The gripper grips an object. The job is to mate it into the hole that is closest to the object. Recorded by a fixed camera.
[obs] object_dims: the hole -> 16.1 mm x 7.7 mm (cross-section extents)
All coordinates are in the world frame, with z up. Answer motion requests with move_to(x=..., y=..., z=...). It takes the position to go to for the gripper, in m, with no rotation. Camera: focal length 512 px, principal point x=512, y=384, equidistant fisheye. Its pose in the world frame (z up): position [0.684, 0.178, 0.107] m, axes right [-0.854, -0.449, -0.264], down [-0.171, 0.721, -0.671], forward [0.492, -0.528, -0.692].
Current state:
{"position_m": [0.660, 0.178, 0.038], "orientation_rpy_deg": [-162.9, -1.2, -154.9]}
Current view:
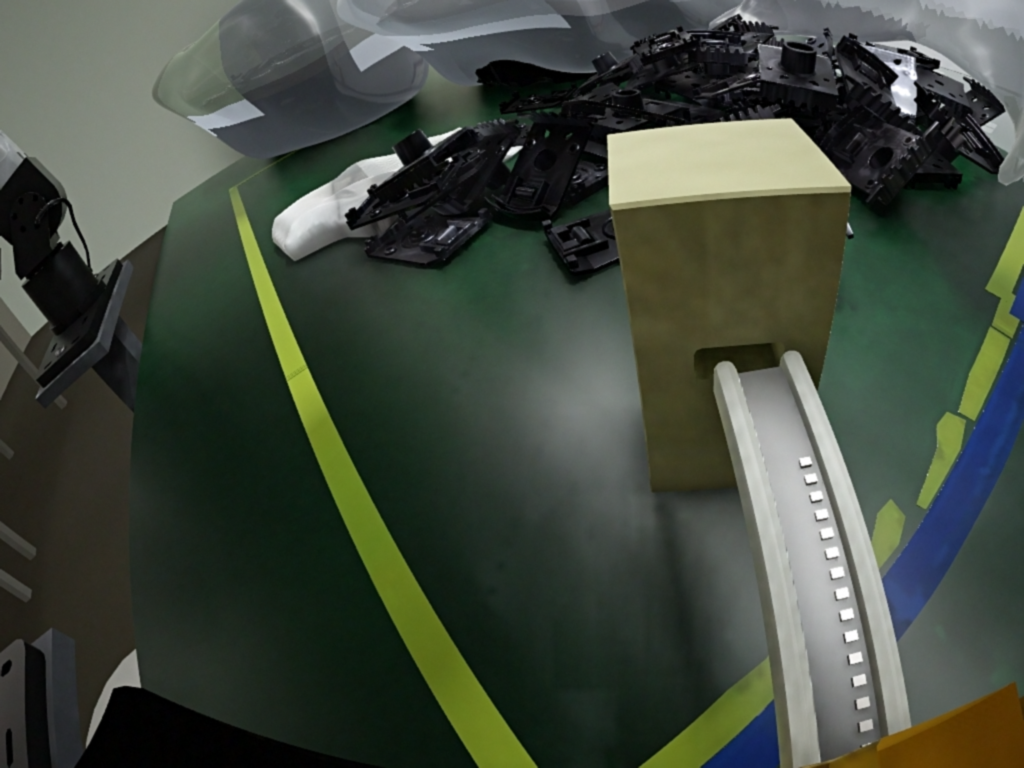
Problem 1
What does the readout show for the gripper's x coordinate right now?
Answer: 0.660 m
